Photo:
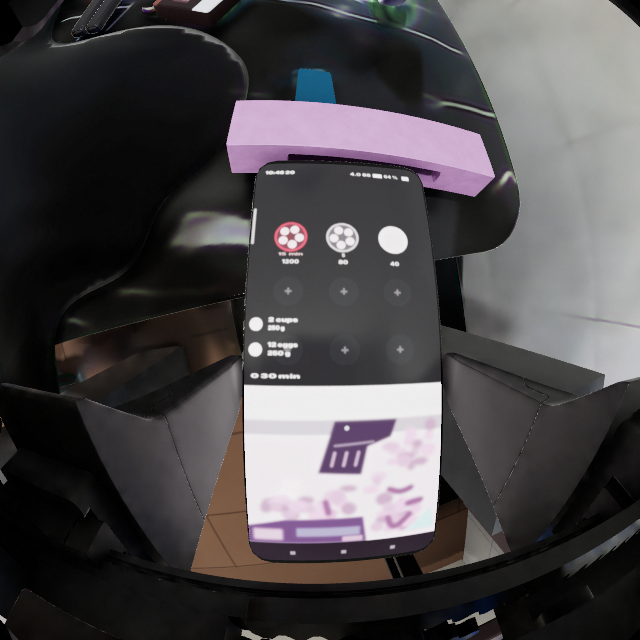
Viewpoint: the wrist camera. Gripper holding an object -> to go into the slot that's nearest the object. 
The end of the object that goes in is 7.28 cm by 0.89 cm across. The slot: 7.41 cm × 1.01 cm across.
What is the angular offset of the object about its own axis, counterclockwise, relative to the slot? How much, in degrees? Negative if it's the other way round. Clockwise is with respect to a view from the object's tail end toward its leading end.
4

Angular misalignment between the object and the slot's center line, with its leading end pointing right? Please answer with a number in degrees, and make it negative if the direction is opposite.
1

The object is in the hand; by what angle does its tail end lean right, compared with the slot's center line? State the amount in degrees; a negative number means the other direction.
-1

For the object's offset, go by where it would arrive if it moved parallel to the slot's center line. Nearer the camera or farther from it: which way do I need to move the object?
Farther from it.

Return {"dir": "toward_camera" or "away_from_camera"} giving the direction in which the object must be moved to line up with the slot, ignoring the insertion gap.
{"dir": "away_from_camera"}

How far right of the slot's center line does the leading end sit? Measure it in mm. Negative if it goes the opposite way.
-12

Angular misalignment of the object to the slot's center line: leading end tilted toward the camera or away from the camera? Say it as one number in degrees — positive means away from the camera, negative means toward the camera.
0

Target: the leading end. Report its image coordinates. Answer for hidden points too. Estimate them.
(340, 165)

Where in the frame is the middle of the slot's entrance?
(367, 167)

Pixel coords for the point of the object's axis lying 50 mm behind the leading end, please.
(343, 269)

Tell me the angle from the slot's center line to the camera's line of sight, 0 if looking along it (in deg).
51°

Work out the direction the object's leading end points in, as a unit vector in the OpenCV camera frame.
[0.00, -0.98, 0.18]

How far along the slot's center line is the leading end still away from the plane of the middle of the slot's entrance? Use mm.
4 mm

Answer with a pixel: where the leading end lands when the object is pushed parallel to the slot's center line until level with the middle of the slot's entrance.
(339, 159)
